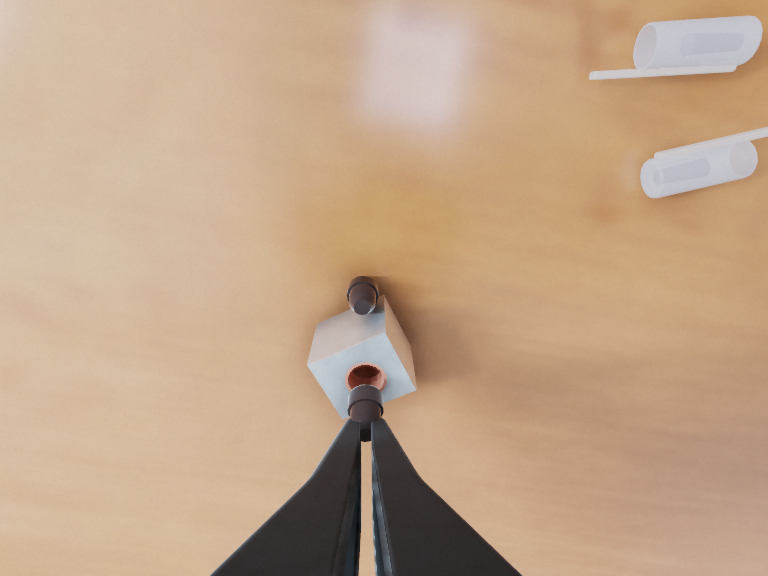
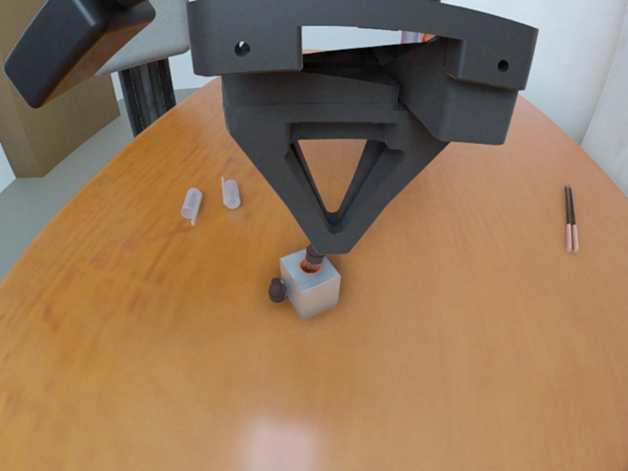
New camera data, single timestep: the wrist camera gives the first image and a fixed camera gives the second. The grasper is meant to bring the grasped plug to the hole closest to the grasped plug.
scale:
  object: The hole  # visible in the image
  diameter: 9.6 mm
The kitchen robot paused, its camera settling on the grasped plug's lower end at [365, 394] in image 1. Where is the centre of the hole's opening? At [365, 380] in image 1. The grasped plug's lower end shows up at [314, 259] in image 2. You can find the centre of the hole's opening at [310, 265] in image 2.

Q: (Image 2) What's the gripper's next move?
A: Tilt the grasped plug's rear end 10° left, pivoting on its leading end. Shift the grasped plug 1.6 mm left. Then guide it straight in.
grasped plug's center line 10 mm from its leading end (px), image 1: [365, 425]
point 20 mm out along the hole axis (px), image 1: [364, 431]
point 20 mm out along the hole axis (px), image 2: [310, 234]
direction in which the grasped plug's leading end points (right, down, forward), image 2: [-0.17, 0.74, 0.65]
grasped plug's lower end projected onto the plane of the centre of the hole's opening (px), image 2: [314, 265]
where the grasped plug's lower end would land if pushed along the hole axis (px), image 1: [365, 385]
